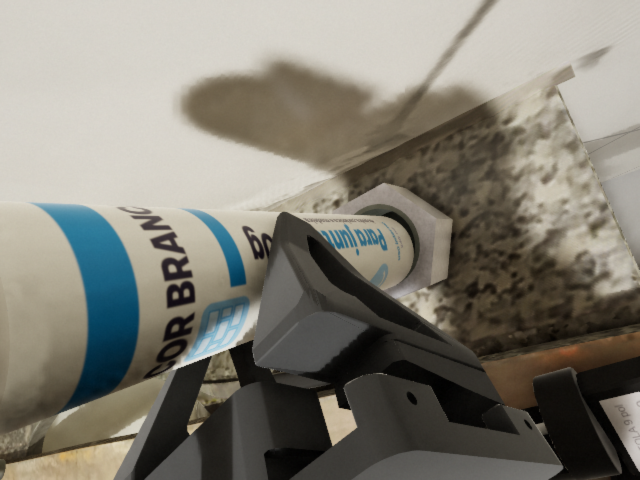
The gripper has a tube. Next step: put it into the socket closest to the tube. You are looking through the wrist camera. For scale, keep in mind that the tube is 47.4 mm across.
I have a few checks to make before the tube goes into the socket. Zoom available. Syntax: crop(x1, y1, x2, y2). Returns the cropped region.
crop(220, 150, 550, 480)
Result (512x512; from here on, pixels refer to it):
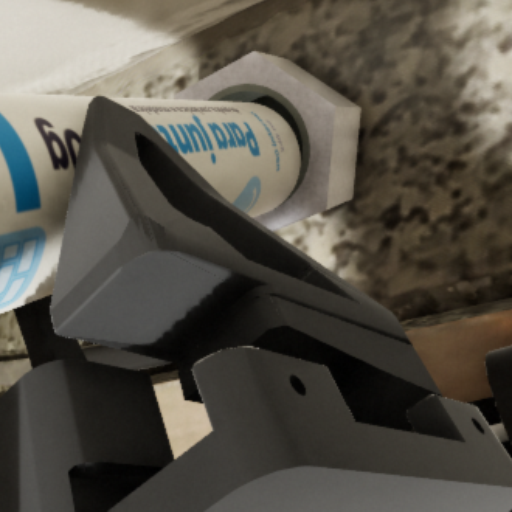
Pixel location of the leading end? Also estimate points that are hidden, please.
(245, 159)
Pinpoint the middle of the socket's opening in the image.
(245, 149)
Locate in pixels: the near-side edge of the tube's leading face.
(300, 153)
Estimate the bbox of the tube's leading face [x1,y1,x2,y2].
[194, 102, 300, 215]
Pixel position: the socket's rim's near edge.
(302, 142)
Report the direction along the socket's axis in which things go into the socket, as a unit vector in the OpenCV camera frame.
[0.49, -0.02, 0.87]
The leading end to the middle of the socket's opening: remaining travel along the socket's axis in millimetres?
4.1 mm
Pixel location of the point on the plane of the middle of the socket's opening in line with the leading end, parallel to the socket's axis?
(248, 158)
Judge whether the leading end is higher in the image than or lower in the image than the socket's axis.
lower
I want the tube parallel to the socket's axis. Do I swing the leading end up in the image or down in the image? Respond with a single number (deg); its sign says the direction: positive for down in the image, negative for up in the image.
+1
